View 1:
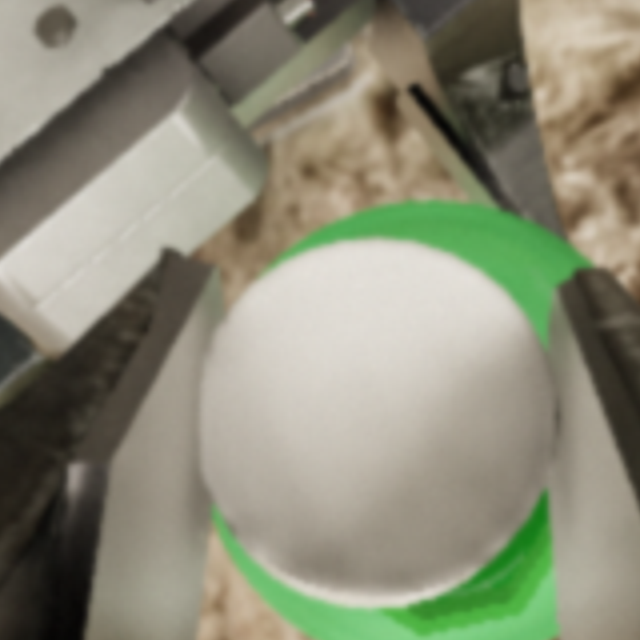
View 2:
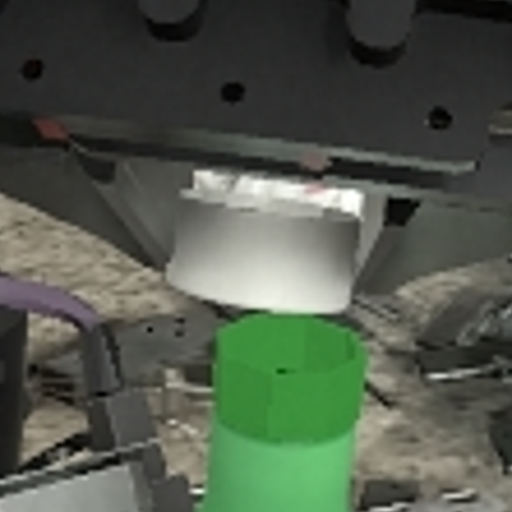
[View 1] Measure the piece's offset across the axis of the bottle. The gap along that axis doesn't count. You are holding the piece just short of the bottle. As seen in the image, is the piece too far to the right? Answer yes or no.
No
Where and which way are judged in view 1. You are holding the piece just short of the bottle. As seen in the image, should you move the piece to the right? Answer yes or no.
Yes
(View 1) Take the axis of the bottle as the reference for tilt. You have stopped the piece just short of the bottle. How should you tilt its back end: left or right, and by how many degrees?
Left, 3°
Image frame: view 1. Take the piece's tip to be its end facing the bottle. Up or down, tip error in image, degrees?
Down 13°
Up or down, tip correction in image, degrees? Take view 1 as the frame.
Up 13°
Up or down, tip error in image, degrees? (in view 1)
Down 13°
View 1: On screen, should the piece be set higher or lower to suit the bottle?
lower
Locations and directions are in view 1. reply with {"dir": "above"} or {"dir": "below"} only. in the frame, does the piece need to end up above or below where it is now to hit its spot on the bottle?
{"dir": "below"}
